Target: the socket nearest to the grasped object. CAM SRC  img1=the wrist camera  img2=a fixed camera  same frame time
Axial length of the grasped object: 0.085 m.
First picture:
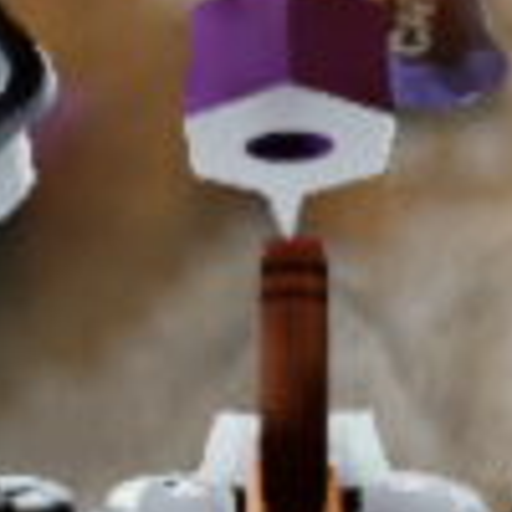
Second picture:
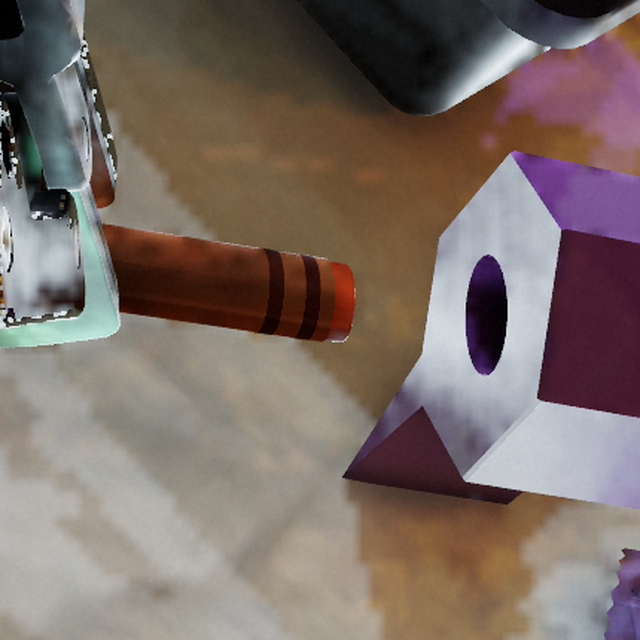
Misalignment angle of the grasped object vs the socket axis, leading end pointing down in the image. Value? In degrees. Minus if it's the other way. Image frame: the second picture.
-1

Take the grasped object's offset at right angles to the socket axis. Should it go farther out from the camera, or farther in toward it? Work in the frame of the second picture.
Farther in toward the camera, 2.1 mm.

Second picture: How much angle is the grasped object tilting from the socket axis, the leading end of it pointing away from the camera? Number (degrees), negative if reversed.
-4

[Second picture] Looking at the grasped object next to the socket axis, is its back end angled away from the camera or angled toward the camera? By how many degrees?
4° away

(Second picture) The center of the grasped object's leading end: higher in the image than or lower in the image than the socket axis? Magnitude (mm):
1.8 mm lower

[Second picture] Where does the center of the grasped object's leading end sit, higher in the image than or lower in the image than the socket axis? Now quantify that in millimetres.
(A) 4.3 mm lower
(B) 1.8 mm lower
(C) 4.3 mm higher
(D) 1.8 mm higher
B
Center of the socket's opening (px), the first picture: (289, 147)
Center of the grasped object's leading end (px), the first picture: (293, 243)
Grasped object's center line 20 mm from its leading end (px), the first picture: (293, 348)
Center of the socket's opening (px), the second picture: (486, 314)
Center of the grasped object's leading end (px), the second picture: (347, 303)
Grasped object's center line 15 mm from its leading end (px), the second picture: (237, 286)
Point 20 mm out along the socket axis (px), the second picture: (348, 289)
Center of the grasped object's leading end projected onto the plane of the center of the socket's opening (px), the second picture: (477, 327)
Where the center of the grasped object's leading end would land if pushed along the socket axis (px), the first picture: (291, 154)
